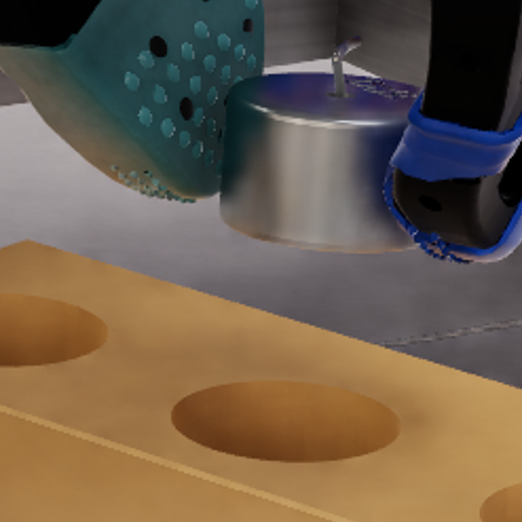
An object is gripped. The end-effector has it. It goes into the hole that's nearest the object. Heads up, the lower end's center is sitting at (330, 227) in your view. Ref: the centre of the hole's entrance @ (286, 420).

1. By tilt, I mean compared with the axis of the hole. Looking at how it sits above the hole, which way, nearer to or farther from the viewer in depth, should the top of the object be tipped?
Toward the viewer
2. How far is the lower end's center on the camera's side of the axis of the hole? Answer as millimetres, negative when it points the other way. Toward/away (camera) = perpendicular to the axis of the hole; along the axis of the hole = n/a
-1
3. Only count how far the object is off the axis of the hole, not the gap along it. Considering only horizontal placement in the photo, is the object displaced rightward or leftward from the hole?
It's displaced rightward.
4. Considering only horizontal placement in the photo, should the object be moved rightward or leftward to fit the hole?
It should be moved leftward.
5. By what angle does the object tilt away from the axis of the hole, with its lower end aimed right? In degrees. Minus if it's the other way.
-1.3
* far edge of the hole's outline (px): (288, 381)
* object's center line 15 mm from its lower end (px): (340, 93)
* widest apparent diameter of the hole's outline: 230 px
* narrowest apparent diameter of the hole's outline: 80 px
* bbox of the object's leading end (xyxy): [218, 200, 441, 254]
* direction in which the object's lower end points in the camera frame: [-0.08, 0.96, 0.28]
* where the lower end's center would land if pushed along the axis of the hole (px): (319, 418)
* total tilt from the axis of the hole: 5.0 degrees
